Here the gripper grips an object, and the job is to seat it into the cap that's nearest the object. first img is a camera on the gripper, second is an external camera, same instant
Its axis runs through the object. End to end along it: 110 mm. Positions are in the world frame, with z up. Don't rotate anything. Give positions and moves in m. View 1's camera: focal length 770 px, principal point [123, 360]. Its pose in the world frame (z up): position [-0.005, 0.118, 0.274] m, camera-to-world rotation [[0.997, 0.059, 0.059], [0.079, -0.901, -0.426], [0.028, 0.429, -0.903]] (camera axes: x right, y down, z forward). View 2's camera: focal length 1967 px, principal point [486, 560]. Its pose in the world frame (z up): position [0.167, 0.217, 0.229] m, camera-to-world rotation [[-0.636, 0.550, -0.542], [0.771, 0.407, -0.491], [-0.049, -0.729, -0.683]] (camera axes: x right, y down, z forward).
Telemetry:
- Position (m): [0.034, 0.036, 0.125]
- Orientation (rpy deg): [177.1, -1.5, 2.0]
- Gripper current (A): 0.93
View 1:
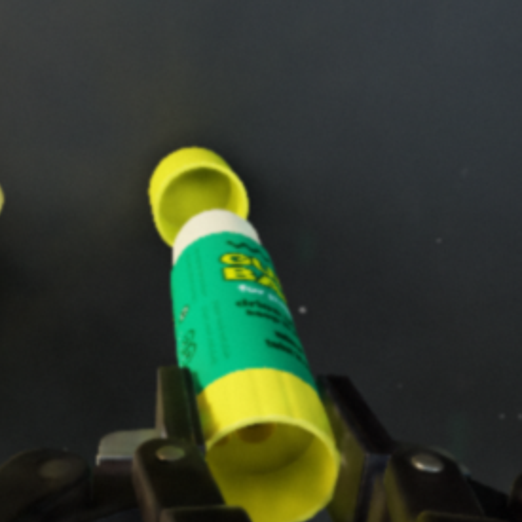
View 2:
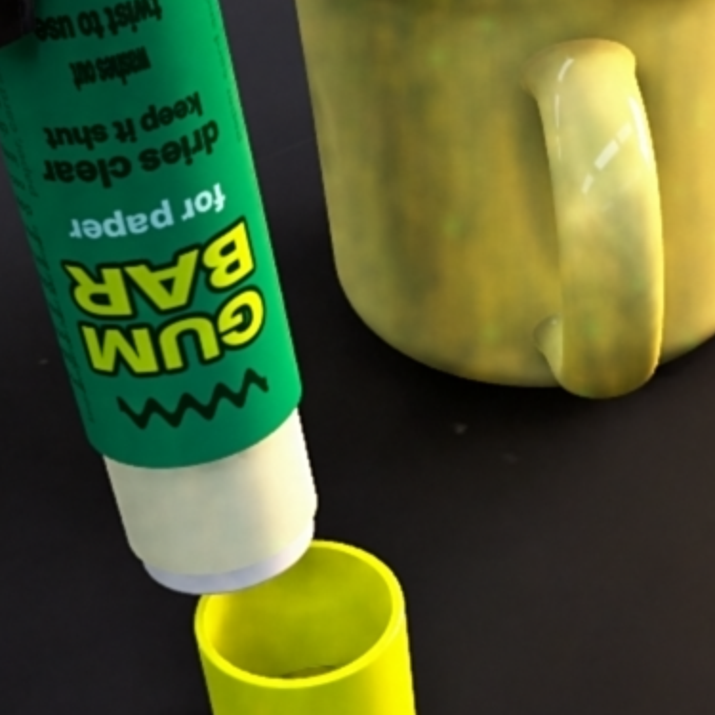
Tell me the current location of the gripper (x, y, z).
[0.034, 0.036, 0.125]
